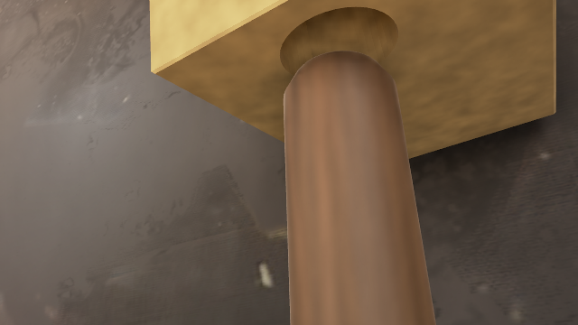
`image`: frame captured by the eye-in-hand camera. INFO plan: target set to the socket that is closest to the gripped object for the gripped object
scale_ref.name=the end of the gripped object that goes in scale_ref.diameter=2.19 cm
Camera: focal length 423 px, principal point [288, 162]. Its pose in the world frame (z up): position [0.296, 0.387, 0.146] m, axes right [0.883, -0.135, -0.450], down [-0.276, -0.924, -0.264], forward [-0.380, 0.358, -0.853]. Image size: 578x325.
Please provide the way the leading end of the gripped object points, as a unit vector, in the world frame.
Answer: [0.05, 0.99, -0.15]

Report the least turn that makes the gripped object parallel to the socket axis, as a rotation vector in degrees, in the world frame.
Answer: [8, 0, 3]

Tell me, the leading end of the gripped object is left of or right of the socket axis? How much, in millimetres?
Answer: left, 1.4 mm

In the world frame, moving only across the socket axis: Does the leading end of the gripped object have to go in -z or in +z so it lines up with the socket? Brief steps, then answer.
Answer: Move right ≈ 1.4 mm, along [0.97, 0.00, -0.25]
Move away from the camera ≈ -4.8 mm, along [-0.25, 0.00, -0.97]
z: 1.4 × -0.25 + -4.8 × -0.97 = 4.3 mm
Answer: +z

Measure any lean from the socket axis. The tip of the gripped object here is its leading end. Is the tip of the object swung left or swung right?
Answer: It's swung right.

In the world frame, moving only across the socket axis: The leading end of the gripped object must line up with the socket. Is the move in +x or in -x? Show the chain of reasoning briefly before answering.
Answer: Move right ≈ 1.4 mm, along [0.97, 0.00, -0.25]
Move away from the camera ≈ -4.8 mm, along [-0.25, 0.00, -0.97]
x: 1.4 × 0.97 + -4.8 × -0.25 = 2.6 mm
Answer: +x

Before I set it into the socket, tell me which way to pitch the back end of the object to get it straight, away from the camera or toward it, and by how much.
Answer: Away from the camera by 7°

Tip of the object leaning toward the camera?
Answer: No

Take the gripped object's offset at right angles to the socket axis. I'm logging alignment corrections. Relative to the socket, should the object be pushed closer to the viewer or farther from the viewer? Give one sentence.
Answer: It should be pushed closer to the viewer.

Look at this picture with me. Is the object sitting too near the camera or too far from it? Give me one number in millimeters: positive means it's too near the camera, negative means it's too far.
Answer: -4.8 mm
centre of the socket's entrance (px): [338, 49]
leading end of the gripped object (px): [337, 78]
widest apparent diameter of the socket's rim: 121 px
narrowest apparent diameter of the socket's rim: 69 px
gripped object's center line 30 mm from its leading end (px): [351, 220]
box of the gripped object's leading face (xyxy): [291, 45, 384, 104]
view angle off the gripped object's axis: 52°
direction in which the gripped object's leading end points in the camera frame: [-0.02, -0.89, 0.46]
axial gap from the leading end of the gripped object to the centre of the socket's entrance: 3.3 mm
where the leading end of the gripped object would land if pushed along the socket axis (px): [334, 64]
